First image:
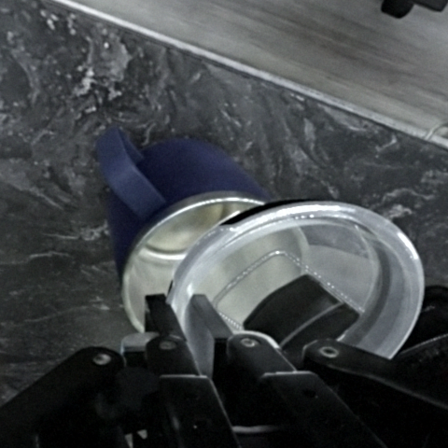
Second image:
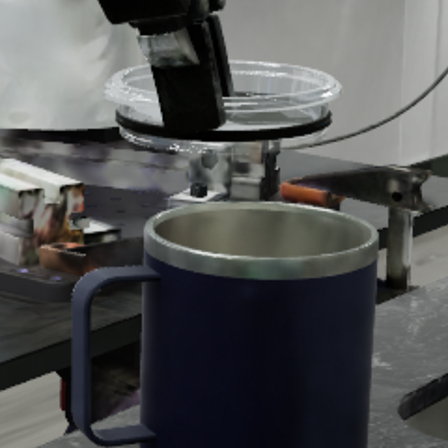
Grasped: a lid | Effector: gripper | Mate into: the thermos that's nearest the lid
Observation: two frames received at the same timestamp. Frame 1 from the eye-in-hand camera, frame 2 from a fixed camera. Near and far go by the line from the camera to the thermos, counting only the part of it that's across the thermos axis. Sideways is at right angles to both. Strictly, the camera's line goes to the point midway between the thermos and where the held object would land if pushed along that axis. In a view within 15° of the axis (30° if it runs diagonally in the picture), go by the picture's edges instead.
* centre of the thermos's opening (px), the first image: (215, 284)
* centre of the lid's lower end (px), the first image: (268, 291)
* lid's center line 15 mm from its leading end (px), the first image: (284, 313)
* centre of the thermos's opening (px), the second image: (262, 227)
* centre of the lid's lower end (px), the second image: (224, 135)
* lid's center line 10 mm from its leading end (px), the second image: (224, 109)
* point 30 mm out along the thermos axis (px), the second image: (265, 151)
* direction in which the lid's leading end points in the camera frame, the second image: [-0.03, 0.97, 0.25]
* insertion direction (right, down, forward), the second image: [-0.06, 0.97, 0.24]
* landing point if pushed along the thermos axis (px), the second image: (221, 218)
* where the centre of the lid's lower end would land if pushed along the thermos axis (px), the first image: (239, 249)

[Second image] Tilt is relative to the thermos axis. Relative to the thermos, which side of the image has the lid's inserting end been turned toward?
Right

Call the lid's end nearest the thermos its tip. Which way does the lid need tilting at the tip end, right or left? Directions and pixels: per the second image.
Left

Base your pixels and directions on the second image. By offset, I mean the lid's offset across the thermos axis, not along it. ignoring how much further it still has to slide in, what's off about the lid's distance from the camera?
it's too far

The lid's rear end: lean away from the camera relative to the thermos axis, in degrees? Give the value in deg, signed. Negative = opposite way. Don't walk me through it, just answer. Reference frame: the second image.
0
